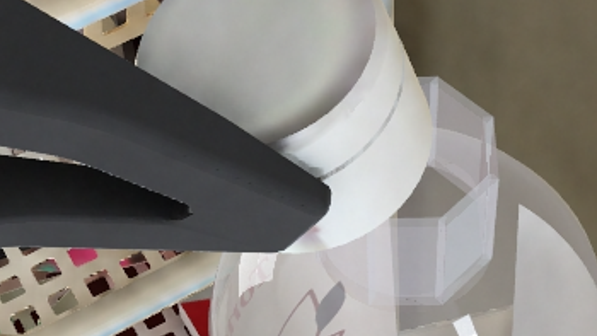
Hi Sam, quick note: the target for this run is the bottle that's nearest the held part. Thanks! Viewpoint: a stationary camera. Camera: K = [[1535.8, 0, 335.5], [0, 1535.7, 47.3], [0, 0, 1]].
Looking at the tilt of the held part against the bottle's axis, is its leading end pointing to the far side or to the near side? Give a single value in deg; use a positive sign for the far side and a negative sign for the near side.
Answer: +3

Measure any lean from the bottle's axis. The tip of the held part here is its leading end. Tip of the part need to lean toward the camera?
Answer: Yes

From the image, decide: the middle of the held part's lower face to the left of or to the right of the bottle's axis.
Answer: left

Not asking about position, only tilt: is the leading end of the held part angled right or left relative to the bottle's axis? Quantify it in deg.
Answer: right, 13°

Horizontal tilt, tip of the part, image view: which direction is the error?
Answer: Right

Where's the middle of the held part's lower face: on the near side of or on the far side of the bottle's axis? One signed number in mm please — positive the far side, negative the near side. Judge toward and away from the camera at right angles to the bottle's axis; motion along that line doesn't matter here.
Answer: -3.9
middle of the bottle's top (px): (403, 148)
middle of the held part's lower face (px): (312, 144)
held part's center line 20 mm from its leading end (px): (269, 56)
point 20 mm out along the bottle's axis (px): (405, 55)
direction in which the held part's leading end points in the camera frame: [0.25, 0.58, 0.78]
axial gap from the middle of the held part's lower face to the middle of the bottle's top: 6.7 mm
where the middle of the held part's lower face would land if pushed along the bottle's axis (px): (313, 173)
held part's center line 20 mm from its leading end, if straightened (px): (306, 47)
